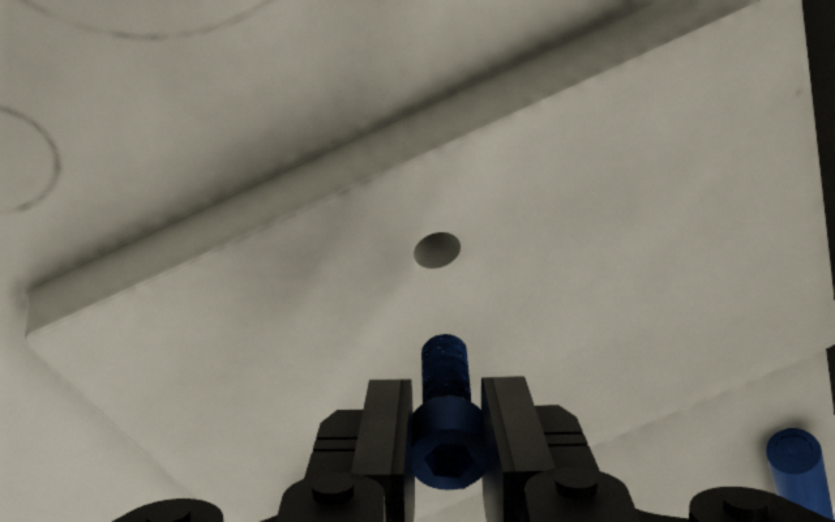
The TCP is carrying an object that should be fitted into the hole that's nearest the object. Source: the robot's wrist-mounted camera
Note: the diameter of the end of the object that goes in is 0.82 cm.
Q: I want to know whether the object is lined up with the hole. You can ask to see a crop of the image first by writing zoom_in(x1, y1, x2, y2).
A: zoom_in(220, 150, 570, 500)
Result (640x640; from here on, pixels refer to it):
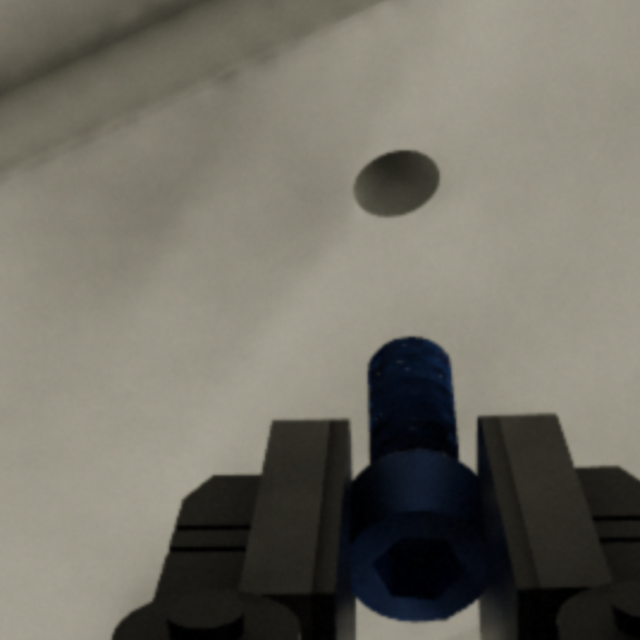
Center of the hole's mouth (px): (396, 184)
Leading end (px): (409, 367)
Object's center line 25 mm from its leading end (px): (416, 539)
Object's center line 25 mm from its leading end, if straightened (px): (476, 574)
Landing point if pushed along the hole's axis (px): (363, 225)
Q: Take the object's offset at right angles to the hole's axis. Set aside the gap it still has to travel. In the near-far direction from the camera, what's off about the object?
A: It's too far from the camera.
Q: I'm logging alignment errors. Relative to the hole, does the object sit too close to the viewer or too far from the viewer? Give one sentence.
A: It sits too far from the viewer.
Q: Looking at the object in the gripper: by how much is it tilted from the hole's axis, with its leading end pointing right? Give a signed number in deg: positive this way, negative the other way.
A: 8.8
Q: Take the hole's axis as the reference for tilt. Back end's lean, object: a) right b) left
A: b
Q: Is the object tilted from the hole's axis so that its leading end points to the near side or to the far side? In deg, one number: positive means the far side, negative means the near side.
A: 14.6
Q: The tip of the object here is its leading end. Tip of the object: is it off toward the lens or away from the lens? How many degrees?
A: Away from the lens, 14.6°
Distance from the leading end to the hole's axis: 6 mm
